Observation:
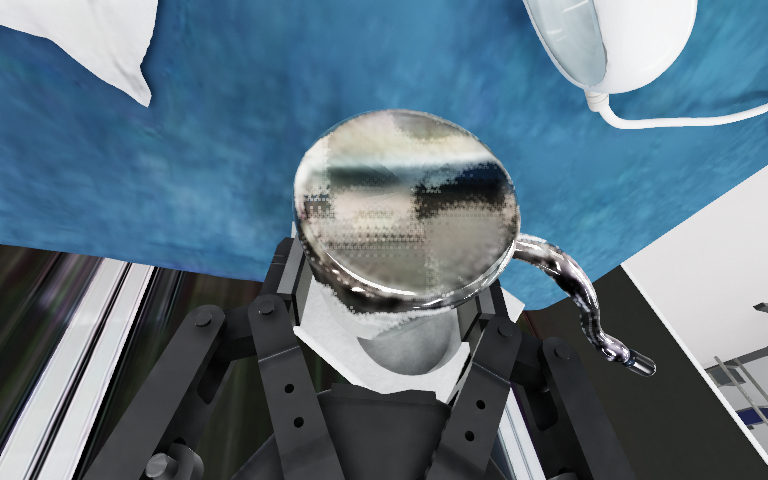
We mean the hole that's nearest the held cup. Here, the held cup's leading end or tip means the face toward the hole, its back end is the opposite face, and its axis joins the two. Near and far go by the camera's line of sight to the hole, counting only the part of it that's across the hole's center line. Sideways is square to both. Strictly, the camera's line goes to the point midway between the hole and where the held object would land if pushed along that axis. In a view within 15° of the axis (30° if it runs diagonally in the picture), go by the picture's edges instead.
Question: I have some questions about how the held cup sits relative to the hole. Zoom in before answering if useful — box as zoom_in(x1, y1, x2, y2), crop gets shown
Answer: zoom_in(230, 120, 550, 440)
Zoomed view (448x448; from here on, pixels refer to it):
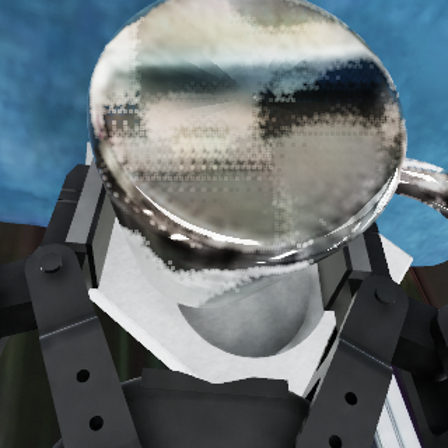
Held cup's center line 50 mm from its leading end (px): [225, 173]
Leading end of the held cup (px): [206, 230]
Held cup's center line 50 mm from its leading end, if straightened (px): [226, 174]
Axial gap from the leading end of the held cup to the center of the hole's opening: 1.7 cm
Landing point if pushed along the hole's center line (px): [201, 243]
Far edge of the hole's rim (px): [287, 203]
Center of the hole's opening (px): [252, 268]
